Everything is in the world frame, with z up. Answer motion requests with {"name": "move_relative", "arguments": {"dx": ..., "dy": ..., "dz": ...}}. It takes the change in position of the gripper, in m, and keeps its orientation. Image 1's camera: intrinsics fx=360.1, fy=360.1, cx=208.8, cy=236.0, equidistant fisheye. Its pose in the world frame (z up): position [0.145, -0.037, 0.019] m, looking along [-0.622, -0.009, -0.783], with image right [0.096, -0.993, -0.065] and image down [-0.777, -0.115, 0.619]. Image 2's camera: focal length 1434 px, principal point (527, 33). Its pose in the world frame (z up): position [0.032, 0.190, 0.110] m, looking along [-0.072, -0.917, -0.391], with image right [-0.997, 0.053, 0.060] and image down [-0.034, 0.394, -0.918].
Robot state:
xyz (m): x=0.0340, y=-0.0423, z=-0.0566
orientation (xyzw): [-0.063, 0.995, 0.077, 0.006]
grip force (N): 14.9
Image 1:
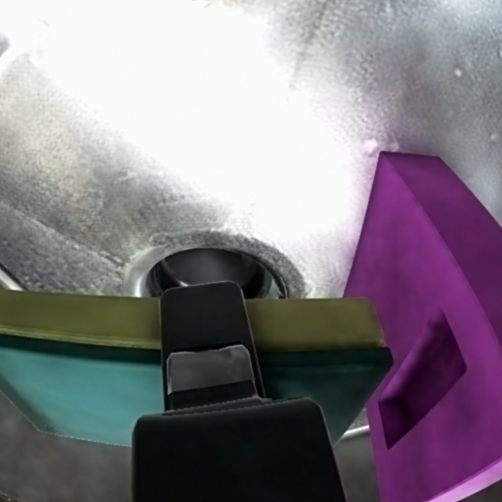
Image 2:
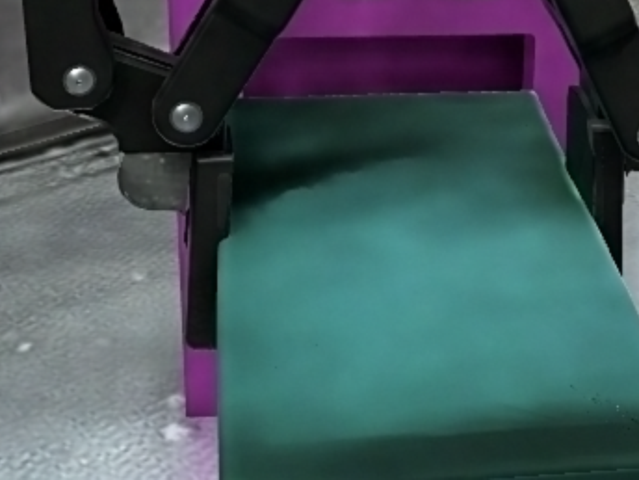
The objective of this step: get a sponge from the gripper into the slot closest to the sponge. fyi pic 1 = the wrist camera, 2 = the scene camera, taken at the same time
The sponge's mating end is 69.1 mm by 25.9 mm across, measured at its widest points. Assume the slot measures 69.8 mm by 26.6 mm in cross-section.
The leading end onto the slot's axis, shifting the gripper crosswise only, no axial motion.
{"name": "move_relative", "arguments": {"dx": -0.0048, "dy": -0.0007, "dz": 0.0019}}
